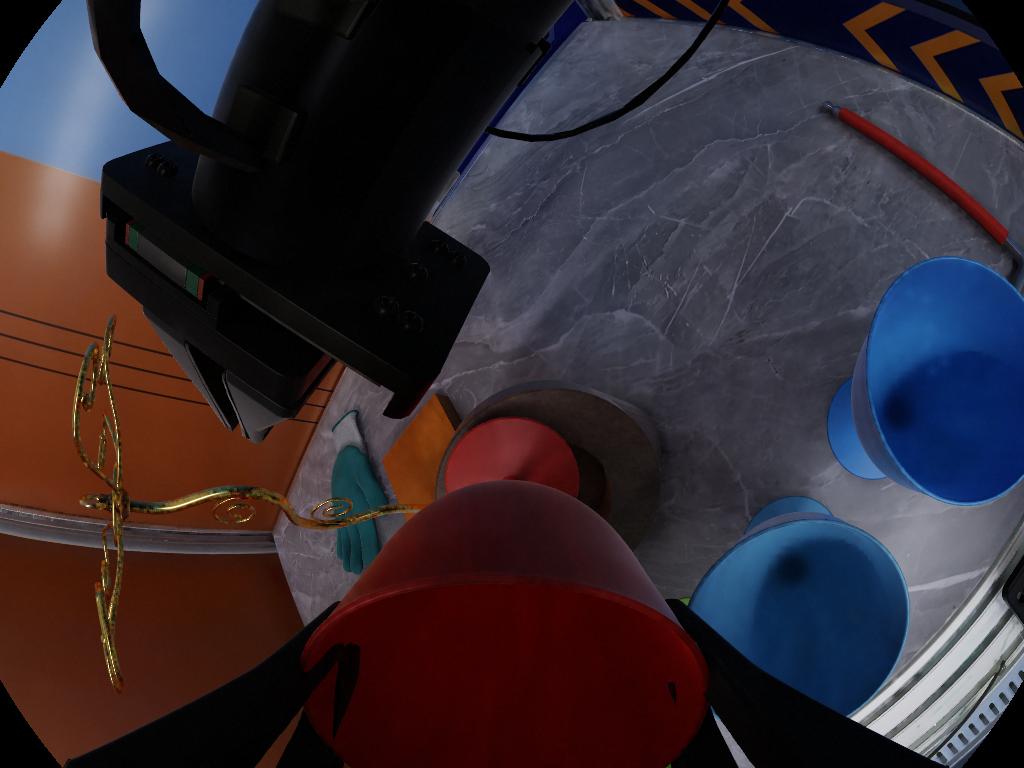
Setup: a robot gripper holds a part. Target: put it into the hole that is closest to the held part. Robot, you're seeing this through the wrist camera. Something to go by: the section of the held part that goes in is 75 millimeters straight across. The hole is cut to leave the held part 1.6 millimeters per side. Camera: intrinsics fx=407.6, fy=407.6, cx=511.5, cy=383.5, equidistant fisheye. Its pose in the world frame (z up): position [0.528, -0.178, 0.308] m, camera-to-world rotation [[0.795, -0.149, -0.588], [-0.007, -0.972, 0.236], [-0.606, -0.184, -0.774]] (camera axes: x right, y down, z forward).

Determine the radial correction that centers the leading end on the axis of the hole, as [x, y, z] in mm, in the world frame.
[13.5, -18.3, -19.9]
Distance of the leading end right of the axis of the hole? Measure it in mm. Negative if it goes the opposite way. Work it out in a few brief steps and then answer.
Leading end at (512, 482), hole at (549, 501)
Gap along the axis ≈ 14.8 mm
Pushed straight in, it lands at (512, 472)
Its miss has a component of 35.0 px left
Scale that way ≈ 1.67 px/mm
Offset = 35.0 / 1.67 = 21.0 mm
Answer: -21.0
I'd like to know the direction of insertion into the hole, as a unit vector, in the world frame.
[-0.55, 0.40, -0.74]
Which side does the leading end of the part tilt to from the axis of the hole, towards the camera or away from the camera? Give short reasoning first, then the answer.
Leading end at (512, 482)
50 mm back along its center line: (510, 518)
If it were straight, that would be at (511, 526)
The difference has a component of 8.8 px towards the camera
At about 1.94 px/mm, that's 8.8 / 1.94 = 4.5 mm
Its tail end leans asin(4.5 / 50) = 5° that way, so its leading end points away from the camera
Answer: Away
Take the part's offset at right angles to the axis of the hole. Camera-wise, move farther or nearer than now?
Farther
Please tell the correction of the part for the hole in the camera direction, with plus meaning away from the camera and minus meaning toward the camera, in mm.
+21.7 mm
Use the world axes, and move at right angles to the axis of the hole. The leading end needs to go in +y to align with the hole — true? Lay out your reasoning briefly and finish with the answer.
Move right ≈ 21.0 mm, along [0.82, 0.07, -0.57]
Move away from the camera ≈ 21.7 mm, along [-0.17, -0.91, -0.37]
y: 21.0 × 0.07 + 21.7 × -0.91 = -18.3 mm
Answer: No
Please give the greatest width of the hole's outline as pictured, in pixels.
127 px
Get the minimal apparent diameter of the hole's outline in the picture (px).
112 px
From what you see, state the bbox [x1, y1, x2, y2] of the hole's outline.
[485, 441, 612, 554]
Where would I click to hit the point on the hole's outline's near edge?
(545, 441)
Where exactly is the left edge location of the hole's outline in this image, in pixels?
(486, 507)
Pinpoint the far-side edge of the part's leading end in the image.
(518, 541)
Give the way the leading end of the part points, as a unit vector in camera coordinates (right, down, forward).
[0.01, -0.08, 1.00]
